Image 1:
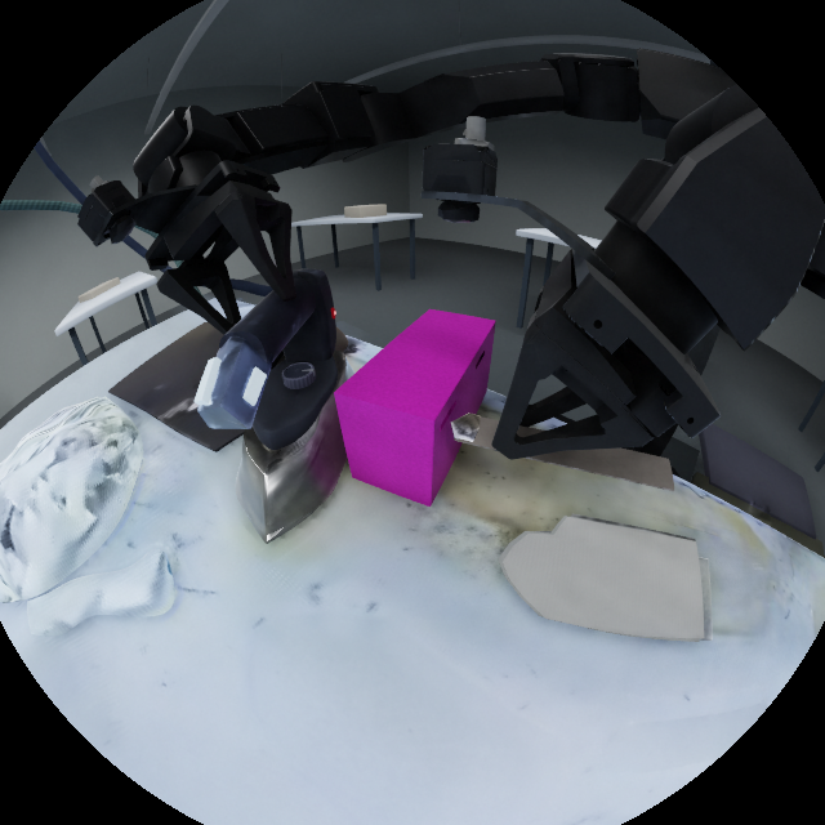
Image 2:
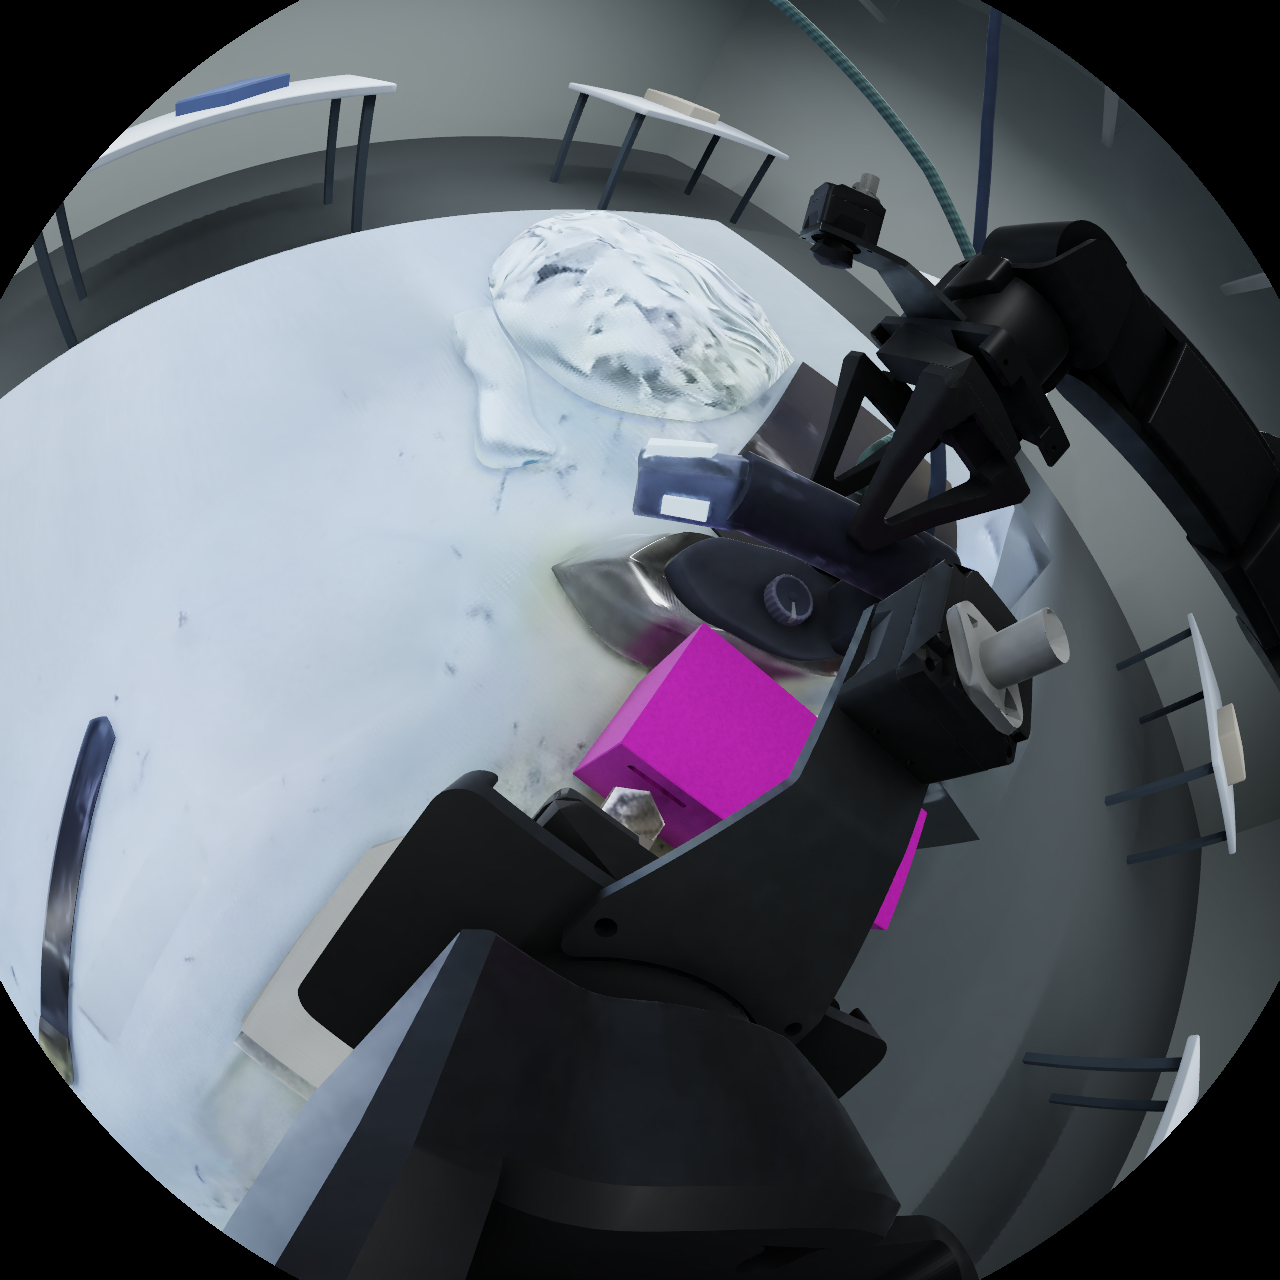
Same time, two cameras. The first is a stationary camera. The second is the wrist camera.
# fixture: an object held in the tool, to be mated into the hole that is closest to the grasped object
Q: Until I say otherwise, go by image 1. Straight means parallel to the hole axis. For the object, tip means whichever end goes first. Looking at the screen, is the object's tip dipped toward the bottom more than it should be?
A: Yes

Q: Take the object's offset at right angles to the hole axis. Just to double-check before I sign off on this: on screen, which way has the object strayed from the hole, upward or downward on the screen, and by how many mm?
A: Downward, 5 mm

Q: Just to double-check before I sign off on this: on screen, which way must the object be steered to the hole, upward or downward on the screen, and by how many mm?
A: Upward, 5 mm

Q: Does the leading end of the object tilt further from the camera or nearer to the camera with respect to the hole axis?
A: further

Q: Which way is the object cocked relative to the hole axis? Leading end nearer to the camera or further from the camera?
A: further

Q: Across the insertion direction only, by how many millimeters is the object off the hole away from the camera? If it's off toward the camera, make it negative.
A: +3 mm

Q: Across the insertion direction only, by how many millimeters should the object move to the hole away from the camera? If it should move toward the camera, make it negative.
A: -3 mm
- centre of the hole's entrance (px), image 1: (448, 414)
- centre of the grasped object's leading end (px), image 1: (450, 423)
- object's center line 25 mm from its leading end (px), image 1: (491, 432)
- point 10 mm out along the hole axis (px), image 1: (464, 419)
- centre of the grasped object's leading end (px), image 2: (648, 791)
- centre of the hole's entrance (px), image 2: (657, 786)
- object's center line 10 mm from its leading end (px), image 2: (635, 812)
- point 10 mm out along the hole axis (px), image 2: (644, 808)
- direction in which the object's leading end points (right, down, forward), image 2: [0.50, -0.65, 0.57]
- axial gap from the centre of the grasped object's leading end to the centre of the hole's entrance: 2 mm
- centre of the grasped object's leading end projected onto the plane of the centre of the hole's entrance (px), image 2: (651, 787)
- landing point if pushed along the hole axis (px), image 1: (447, 422)

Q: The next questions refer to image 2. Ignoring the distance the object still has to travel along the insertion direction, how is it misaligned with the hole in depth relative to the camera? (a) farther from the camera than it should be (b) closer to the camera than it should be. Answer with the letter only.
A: a

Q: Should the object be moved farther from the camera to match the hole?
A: No

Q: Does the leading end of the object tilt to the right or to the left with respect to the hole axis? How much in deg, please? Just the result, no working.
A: 1° left
